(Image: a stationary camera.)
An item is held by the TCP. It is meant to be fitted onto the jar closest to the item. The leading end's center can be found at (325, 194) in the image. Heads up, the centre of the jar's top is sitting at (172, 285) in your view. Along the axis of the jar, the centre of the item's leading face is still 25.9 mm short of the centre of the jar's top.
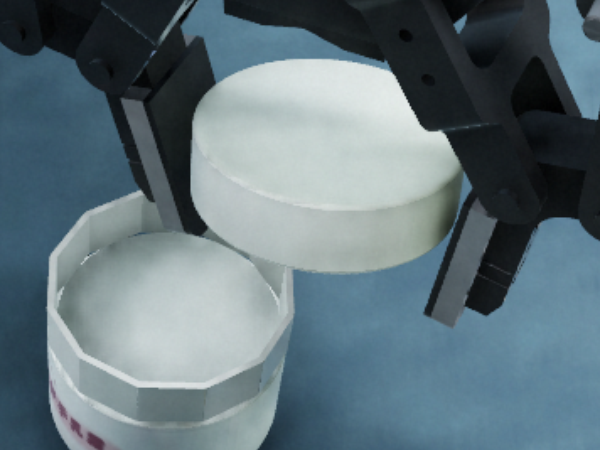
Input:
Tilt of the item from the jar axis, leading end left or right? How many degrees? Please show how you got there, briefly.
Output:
Leading end at (325, 194)
10 mm back along its center line: (329, 152)
If it were straight, that would be at (331, 162)
The difference has a component of 2.8 px left
At about 5.09 px/mm, that's 2.8 / 5.09 = 0.6 mm
Its tail end leans asin(0.6 / 10) = 3° that way, so its leading end points right
=> right, 3°

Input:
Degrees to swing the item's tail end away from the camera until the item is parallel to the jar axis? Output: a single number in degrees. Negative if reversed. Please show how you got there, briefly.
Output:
Leading end at (325, 194)
10 mm back along its center line: (329, 152)
If it were straight, that would be at (331, 162)
The difference has a component of 10.7 px away from the camera
At about 3.86 px/mm, that's 10.7 / 3.86 = 2.8 mm
Its tail end leans asin(2.8 / 10) = 16° that way, so its leading end points towards the camera
=> -16

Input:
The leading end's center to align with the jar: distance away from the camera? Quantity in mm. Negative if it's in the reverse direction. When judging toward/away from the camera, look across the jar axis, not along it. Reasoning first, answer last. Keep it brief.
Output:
Leading end at (325, 194), jar at (172, 285)
Gap along the axis ≈ 25.9 mm
Pushed straight on, it lands at (310, 270)
Its miss has a component of 33.1 px away from the camera
Scale that way ≈ 3.81 px/mm
Offset = 33.1 / 3.81 = 8.7 mm
=> -8.7
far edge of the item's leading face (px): (332, 123)
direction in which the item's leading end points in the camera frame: [-0.12, 0.78, 0.62]
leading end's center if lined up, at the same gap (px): (177, 208)
